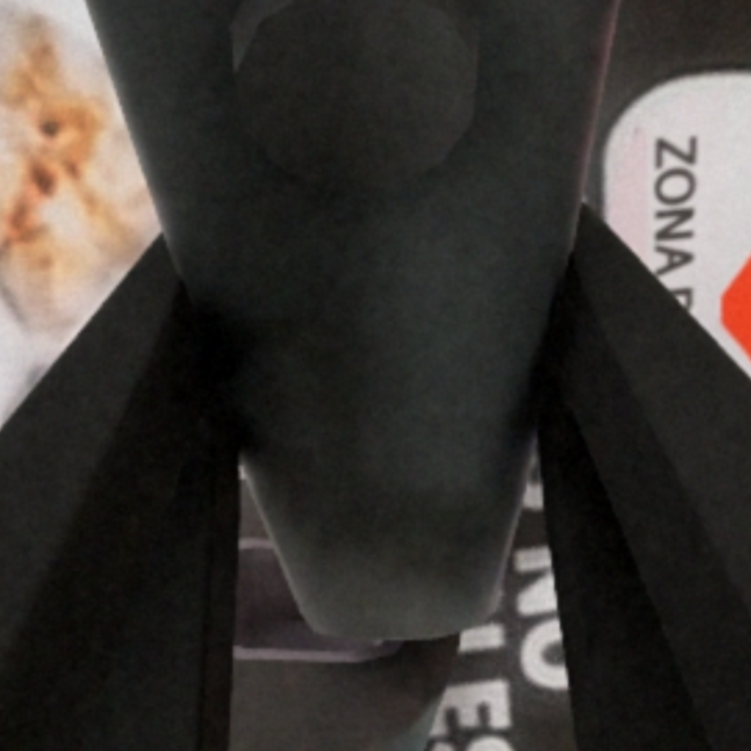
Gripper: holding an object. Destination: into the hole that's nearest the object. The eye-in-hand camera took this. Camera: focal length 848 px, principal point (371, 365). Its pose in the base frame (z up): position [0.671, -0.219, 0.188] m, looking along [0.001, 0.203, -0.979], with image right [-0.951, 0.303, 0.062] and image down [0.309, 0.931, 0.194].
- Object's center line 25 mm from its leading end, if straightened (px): (425, 489)
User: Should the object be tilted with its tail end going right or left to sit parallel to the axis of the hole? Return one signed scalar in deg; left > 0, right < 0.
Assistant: -7
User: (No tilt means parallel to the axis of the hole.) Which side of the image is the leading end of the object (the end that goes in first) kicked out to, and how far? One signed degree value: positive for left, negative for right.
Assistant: -7°
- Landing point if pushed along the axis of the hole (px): (393, 622)
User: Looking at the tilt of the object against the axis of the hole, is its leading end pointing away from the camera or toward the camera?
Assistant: Away
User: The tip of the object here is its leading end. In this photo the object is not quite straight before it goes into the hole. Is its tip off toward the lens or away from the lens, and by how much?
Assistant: Away from the lens, 10°
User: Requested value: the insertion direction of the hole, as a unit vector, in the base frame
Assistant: [0.32, 0.78, -0.54]
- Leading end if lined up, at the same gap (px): (300, 577)
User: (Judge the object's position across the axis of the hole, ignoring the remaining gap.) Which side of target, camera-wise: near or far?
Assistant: Near.
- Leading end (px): (398, 603)
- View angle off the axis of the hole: 31°
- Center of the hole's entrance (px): (299, 597)
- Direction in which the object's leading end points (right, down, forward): [0.05, 0.60, 0.80]
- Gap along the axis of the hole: 4.9 mm
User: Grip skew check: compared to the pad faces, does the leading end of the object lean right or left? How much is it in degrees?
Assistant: 0°
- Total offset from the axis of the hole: 13.7 mm
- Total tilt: 13°
